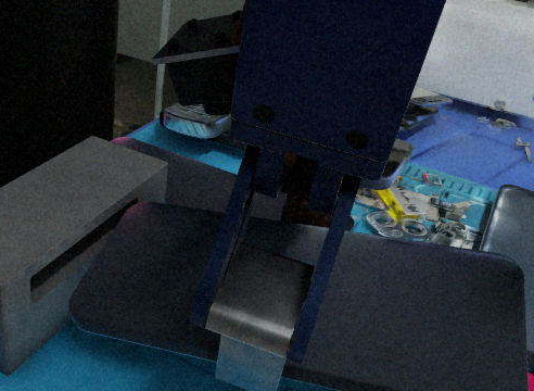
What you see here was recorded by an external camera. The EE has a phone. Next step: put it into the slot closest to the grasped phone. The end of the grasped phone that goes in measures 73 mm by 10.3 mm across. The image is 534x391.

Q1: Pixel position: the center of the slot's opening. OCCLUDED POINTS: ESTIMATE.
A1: [89, 246]
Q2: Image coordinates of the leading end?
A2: [101, 258]
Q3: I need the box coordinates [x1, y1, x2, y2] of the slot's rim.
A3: [29, 195, 138, 306]
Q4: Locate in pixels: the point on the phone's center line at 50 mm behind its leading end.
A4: [208, 278]
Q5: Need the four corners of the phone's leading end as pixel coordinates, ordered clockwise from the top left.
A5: [128, 204], [132, 220], [70, 319], [64, 303]
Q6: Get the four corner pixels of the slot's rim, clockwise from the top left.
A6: [29, 278], [138, 195], [136, 221], [31, 306]
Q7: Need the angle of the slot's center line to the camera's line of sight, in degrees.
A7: 61 deg
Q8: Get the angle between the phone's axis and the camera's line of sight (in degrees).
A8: 64 deg
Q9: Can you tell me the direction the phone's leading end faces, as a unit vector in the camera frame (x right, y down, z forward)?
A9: [-0.93, -0.13, 0.34]
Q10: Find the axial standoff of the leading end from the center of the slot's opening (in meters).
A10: 0.007 m
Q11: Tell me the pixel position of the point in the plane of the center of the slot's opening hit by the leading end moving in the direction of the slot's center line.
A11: [88, 252]
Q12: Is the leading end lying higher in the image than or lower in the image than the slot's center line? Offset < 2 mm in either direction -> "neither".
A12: Lower
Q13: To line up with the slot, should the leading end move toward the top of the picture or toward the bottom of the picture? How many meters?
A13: Up, 0.003 m
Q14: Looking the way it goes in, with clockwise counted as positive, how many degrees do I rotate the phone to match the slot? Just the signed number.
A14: +12
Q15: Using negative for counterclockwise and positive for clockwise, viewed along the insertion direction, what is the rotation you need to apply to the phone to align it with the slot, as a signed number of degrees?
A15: +12°
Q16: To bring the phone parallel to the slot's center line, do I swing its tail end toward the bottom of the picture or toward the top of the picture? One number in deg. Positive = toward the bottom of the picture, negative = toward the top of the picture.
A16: 12
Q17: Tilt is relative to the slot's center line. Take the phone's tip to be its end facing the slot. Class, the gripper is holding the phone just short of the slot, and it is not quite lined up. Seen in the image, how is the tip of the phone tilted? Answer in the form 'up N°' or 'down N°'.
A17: down 12°
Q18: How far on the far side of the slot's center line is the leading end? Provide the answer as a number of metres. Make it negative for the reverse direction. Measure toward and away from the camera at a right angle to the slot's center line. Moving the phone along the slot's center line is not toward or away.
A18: 0.001
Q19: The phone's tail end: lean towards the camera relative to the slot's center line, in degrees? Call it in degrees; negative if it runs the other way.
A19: 0
